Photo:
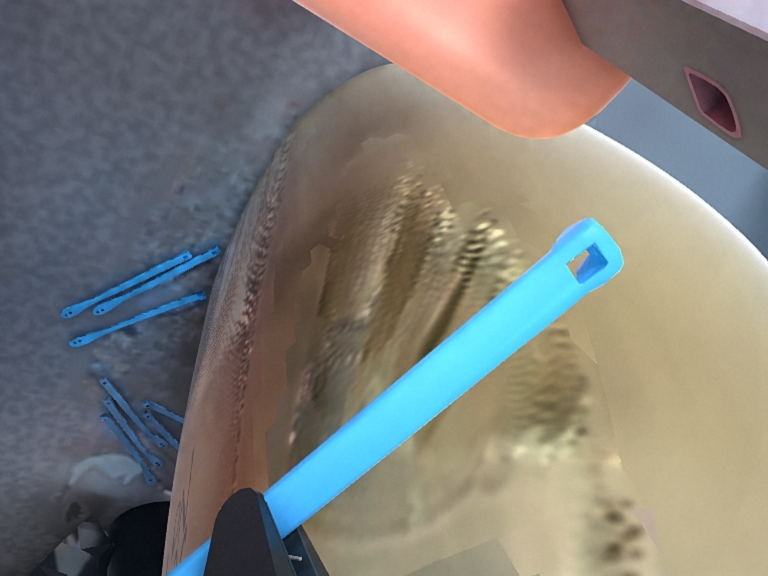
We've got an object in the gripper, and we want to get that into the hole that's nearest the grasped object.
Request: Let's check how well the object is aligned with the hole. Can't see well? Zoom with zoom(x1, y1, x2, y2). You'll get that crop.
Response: zoom(298, 0, 768, 470)
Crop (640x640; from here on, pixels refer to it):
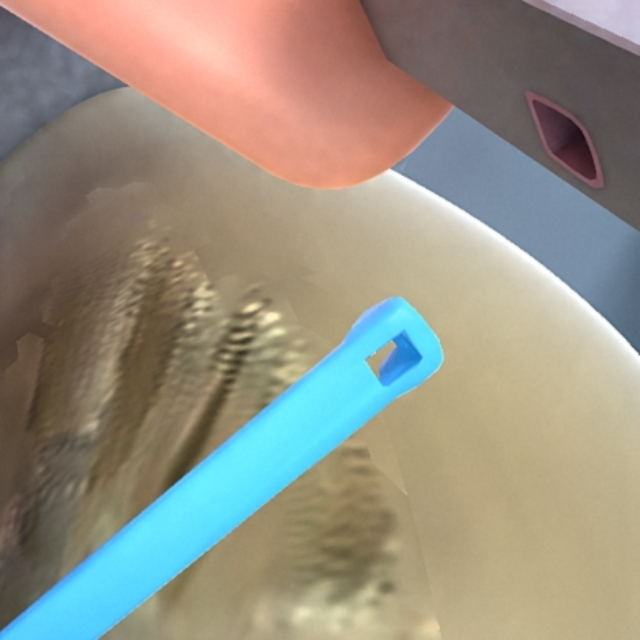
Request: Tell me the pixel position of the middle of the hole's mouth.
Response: [565, 141]
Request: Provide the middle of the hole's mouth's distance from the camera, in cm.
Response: 11.4 cm
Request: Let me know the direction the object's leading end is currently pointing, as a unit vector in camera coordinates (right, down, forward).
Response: [0.77, -0.63, -0.08]
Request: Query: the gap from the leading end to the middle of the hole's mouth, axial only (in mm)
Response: 24.6 mm
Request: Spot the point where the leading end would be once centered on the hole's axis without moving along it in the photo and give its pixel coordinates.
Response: [377, 277]
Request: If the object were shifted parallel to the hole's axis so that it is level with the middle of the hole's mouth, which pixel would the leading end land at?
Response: [634, 172]
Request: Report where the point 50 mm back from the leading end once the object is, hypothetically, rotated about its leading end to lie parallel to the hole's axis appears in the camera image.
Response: [53, 580]
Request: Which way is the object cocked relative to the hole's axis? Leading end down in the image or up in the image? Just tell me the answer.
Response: up
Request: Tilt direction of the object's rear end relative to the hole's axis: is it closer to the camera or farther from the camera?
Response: closer
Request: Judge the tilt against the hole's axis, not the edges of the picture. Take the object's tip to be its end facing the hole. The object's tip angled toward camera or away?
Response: away
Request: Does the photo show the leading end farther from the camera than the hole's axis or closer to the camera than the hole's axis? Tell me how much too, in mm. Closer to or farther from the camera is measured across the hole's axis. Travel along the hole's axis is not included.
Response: closer, 9.4 mm
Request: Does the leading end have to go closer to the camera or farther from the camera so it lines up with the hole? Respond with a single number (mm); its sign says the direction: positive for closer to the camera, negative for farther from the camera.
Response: -9.4
